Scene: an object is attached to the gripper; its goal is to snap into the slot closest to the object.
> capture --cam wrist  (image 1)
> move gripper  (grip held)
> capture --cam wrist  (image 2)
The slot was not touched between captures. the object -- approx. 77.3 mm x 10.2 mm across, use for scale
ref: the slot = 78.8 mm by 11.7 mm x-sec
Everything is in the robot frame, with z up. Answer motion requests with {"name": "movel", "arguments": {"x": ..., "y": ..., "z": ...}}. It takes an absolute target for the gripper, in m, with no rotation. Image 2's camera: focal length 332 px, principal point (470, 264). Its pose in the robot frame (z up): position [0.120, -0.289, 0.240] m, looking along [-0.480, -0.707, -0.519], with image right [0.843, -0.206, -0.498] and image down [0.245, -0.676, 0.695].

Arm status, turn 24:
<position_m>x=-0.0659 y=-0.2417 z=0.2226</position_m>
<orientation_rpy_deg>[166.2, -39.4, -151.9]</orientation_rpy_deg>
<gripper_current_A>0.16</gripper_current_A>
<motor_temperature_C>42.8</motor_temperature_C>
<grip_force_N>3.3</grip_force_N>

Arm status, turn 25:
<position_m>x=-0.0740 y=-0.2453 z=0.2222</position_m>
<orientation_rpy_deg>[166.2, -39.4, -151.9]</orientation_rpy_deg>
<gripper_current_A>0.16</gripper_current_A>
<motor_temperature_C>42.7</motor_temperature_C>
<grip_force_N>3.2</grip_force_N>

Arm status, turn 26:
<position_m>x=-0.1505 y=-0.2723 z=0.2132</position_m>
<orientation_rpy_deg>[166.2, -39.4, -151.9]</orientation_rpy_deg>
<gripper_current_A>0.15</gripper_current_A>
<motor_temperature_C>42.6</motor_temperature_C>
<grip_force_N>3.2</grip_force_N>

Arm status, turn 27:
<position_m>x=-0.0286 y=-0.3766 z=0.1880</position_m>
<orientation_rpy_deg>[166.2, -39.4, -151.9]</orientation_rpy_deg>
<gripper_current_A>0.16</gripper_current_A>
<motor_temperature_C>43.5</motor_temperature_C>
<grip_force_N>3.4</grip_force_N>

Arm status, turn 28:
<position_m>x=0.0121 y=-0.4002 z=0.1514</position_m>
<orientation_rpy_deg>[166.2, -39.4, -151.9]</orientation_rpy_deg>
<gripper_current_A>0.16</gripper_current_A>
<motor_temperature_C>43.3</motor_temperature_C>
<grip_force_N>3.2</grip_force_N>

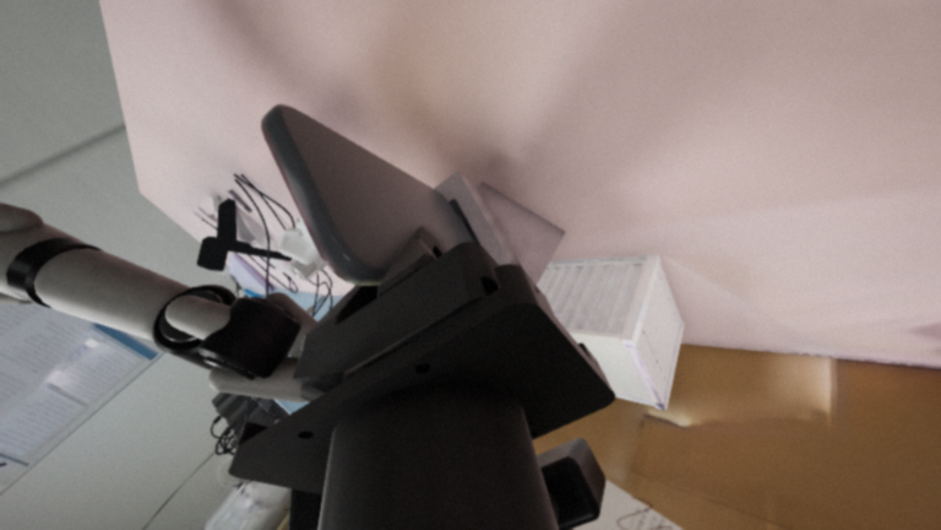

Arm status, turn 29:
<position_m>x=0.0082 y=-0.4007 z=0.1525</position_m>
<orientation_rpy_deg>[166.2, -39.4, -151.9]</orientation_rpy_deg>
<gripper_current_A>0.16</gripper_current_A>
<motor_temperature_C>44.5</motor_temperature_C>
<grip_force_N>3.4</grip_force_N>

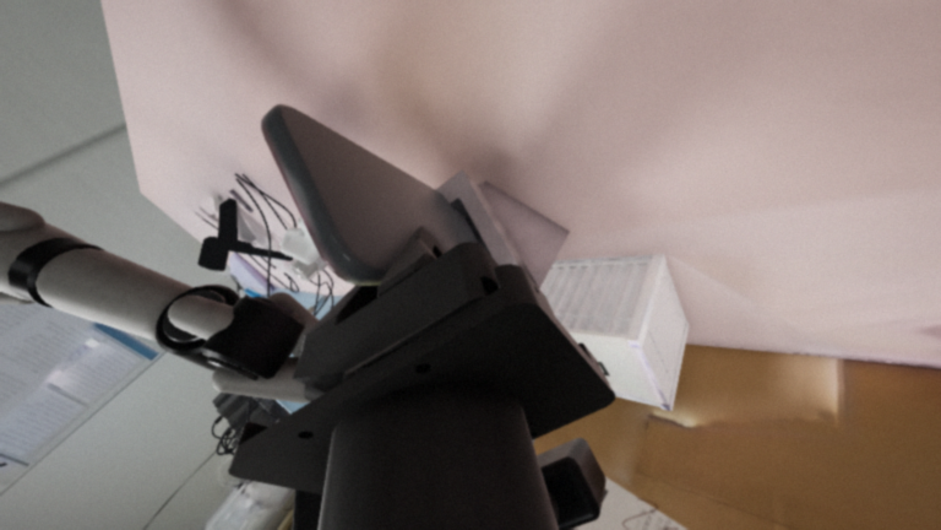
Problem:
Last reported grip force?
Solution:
3.4 N

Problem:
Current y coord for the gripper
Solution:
-0.4007 m

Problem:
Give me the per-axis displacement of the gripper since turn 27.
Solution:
x=0.0368 y=-0.0241 z=-0.0355
